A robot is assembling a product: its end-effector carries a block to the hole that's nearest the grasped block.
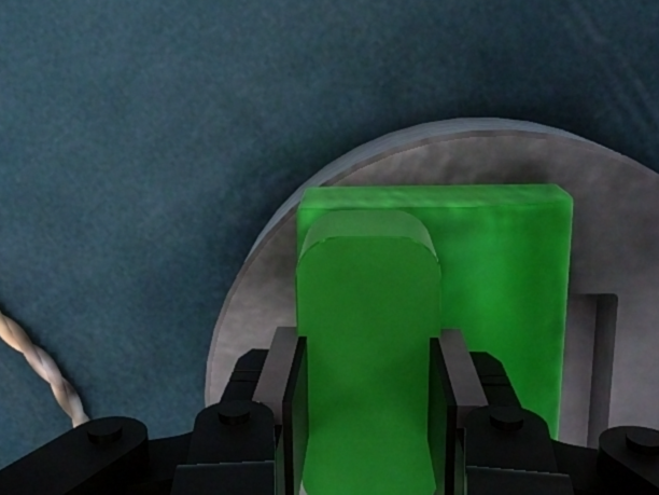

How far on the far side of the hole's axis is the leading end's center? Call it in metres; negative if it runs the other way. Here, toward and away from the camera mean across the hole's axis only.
-0.0350

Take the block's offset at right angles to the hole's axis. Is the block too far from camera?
No

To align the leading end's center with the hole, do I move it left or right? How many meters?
right, 0.0064 m

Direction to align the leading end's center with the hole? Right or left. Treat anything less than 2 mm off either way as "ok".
right

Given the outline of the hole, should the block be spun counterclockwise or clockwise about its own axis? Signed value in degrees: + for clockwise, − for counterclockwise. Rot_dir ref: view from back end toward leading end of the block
0

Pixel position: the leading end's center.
[427, 307]

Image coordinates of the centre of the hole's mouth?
[484, 413]

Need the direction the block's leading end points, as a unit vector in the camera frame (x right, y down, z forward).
[0.06, -0.25, 0.97]

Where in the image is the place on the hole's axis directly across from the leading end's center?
[485, 417]

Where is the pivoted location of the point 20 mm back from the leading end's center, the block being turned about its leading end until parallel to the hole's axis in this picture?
[435, 336]

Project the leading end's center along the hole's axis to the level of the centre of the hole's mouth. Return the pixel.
[427, 304]

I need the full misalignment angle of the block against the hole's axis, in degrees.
0°
